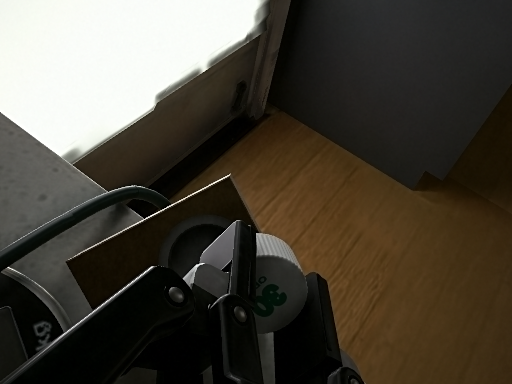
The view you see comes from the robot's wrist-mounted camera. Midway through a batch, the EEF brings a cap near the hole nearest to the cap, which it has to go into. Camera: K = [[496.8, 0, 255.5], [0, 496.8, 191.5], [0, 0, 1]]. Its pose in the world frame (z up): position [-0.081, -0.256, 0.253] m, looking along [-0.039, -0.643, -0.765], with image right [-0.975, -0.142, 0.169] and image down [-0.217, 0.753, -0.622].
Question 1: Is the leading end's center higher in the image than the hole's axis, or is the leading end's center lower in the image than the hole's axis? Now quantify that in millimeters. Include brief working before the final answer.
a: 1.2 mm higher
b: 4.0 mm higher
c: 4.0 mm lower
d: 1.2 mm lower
Leading end at (255, 272), hole at (207, 262)
Gap along the axis ≈ 32.9 mm
Pushed straight in, it lands at (253, 253)
Its miss has a component of 9.5 px up in the image
Scale that way ≈ 2.38 px/mm
Offset = 9.5 / 2.38 = 4.0 mm
So: b
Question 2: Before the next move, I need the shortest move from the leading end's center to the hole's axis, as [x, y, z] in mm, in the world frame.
[17.9, 5.8, -5.6]
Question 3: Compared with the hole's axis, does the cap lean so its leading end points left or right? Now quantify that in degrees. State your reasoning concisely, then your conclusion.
Leading end at (255, 272)
10 mm back along its center line: (260, 287)
If it were straight, that would be at (255, 279)
The difference has a component of 4.5 px right
At about 3.03 px/mm, that's 4.5 / 3.03 = 1.5 mm
Its tail end leans asin(1.5 / 10) = 9° that way, so its leading end points left
So: 9° left
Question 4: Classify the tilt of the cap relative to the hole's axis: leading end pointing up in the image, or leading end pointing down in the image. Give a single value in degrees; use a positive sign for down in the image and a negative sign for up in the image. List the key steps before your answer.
Leading end at (255, 272)
10 mm back along its center line: (260, 287)
If it were straight, that would be at (255, 279)
The difference has a component of 8.4 px down in the image
At about 2.98 px/mm, that's 8.4 / 2.98 = 2.8 mm
Its tail end leans asin(2.8 / 10) = 16° that way, so its leading end points up in the image
So: -16
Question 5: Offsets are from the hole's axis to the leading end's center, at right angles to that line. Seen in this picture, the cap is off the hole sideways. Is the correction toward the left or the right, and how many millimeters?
Toward the left, 19.2 mm
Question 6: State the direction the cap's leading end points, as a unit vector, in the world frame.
[0.21, -0.83, -0.51]
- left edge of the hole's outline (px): (167, 262)
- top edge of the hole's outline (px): (206, 223)
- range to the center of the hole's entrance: 20.9 cm
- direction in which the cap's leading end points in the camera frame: [-0.17, -0.36, 0.92]
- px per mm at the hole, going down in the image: 2.4
